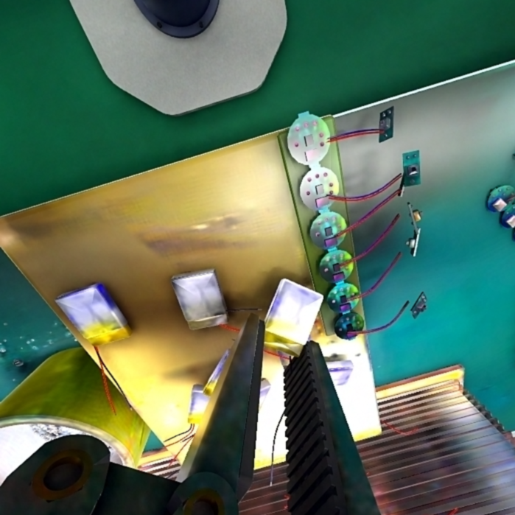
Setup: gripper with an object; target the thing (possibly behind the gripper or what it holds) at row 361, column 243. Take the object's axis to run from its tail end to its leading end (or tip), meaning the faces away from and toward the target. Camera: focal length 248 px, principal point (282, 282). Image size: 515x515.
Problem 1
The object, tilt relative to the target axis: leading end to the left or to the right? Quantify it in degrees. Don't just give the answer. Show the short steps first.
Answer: Leading end at (289, 378)
10 mm back along its center line: (295, 387)
If it were straight, that would be at (292, 397)
The difference has a component of 3.1 px to the right
At about 2.45 px/mm, that's 3.1 / 2.45 = 1.3 mm
Its tail end leans asin(1.3 / 10) = 7° that way, so its leading end points to the left
=> 7° left

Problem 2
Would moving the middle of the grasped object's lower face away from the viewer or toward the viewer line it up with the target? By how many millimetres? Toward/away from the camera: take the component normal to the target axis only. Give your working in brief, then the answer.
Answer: Leading end at (289, 378), target at (243, 361)
Gap along the axis ≈ 30.6 mm
Pushed straight on, it lands at (281, 336)
Its miss has a component of 22.2 px toward the viewer
Scale that way ≈ 1.4 px/mm
Offset = 22.2 / 1.4 = 15.9 mm
=> 15.9 mm away

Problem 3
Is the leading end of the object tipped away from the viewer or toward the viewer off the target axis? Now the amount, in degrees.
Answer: 26° away
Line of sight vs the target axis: 42°
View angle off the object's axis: 24°
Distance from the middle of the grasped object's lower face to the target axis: 27.2 mm
